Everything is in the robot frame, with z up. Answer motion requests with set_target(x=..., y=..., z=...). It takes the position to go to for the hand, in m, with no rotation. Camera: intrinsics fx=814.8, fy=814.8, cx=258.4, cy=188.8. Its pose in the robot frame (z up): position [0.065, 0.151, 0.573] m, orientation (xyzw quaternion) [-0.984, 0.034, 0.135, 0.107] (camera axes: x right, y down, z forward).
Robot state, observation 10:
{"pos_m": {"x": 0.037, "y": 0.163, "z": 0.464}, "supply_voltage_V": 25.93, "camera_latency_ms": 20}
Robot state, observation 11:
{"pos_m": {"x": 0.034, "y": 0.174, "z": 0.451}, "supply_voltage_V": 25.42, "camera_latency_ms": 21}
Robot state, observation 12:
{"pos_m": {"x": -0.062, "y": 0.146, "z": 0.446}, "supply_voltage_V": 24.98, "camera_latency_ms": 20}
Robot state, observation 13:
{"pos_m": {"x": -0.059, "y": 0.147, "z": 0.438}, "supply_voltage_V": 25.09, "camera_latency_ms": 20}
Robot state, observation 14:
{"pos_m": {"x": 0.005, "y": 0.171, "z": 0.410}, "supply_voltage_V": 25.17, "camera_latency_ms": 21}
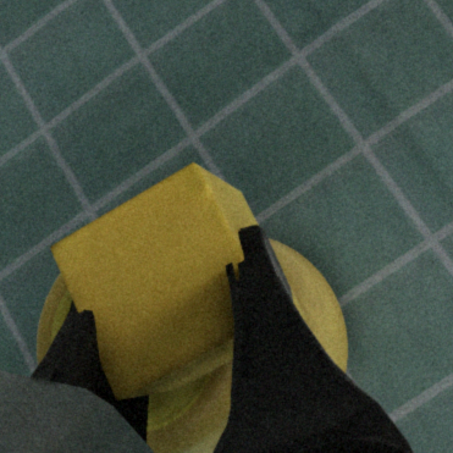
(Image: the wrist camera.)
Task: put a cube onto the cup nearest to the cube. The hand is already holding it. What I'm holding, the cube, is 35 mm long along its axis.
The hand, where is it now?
{"x": 0.005, "y": 0.171, "z": 0.410}
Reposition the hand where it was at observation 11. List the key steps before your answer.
Now at {"x": 0.005, "y": 0.171, "z": 0.410}
Move by {"x": 0.029, "y": 0.003, "z": 0.041}
x: 0.005 + 0.029 = 0.034
y: 0.171 + 0.003 = 0.174
z: 0.410 + 0.041 = 0.451
So: set_target(x=0.034, y=0.174, z=0.451)
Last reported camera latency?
21 ms
